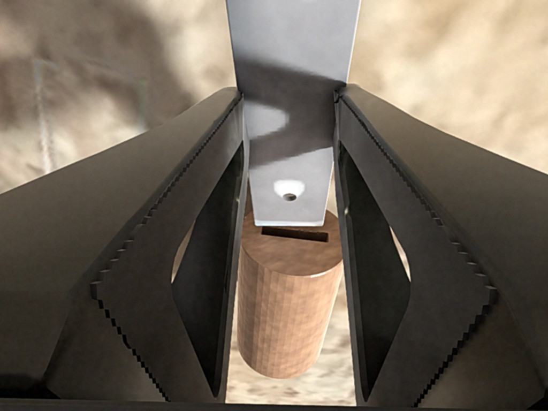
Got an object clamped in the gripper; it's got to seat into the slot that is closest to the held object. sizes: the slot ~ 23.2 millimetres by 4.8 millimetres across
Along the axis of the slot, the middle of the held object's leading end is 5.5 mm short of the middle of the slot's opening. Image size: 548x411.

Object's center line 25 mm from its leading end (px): [289, 176]
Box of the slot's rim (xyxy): [260, 224, 328, 242]
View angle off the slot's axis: 46°
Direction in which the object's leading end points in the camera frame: [0.02, 0.53, 0.85]
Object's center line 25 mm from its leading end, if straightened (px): [297, 157]
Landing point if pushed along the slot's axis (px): [287, 232]

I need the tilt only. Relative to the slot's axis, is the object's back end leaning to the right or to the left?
Left

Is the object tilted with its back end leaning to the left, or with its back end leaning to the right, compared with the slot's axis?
Left

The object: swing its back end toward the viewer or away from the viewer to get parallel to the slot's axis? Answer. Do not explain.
Away

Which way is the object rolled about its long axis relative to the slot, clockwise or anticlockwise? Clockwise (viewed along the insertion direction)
Anticlockwise

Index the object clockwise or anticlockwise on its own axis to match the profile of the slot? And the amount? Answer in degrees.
Clockwise, 5°

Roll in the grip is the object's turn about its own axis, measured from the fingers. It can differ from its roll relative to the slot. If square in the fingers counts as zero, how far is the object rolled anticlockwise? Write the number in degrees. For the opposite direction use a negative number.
0
